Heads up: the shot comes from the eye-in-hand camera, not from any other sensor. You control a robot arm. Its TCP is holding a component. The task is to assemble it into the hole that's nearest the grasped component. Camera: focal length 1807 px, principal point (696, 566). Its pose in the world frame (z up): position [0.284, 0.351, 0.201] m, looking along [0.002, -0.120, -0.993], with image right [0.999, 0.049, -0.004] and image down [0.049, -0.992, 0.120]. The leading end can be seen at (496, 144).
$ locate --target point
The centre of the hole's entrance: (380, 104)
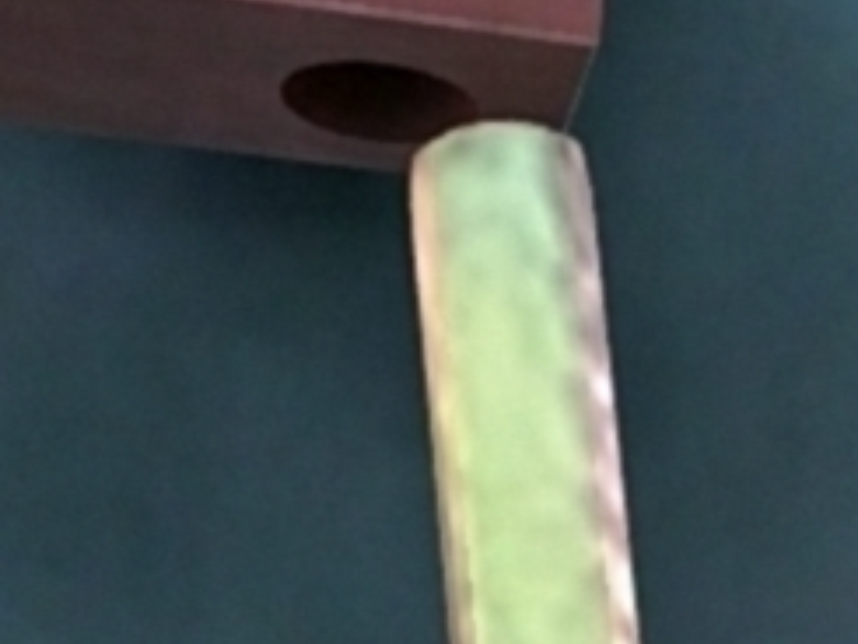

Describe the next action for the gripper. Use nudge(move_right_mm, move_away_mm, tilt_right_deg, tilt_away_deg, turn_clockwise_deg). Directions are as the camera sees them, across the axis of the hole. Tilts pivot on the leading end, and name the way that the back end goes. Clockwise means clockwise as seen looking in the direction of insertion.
nudge(-10.1, 3.0, -9, -2, 0)
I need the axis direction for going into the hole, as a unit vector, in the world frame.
[0.00, 0.96, -0.28]
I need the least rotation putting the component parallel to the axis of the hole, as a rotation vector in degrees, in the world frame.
[-3, -2, -9]
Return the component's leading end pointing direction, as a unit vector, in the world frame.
[-0.15, 0.96, -0.22]
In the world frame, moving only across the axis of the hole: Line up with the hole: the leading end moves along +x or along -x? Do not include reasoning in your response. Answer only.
-x
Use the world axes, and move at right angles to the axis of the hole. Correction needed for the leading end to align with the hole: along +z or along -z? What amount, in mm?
-z, 1 mm
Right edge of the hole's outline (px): (481, 115)
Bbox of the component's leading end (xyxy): [411, 113, 580, 173]
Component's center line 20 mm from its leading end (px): (518, 371)
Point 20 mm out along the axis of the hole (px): (363, 324)
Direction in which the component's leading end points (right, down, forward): [-0.11, -0.99, 0.10]
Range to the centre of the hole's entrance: 16.5 cm
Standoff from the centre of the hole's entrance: 4 mm
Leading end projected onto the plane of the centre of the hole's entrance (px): (499, 103)
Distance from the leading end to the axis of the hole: 11 mm
